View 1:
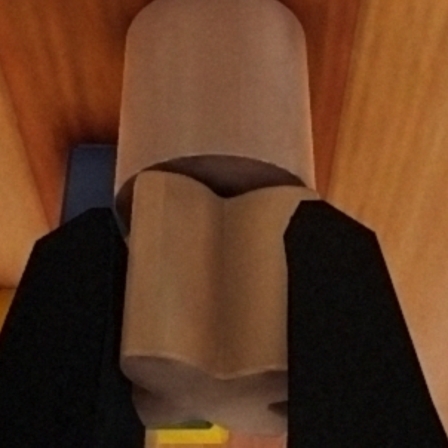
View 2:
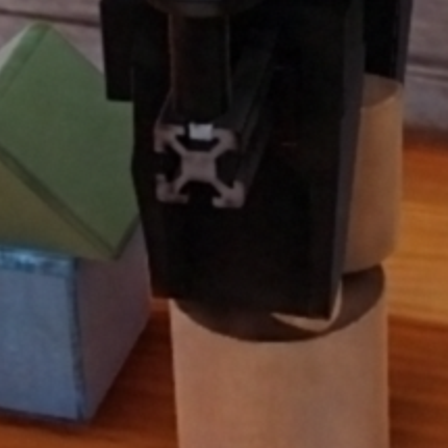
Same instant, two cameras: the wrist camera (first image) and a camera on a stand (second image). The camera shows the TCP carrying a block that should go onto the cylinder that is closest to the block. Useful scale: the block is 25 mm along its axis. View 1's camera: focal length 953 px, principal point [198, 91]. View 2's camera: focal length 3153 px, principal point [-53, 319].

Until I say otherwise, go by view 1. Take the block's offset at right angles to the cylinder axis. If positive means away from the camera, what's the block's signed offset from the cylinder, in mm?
-0.8 mm
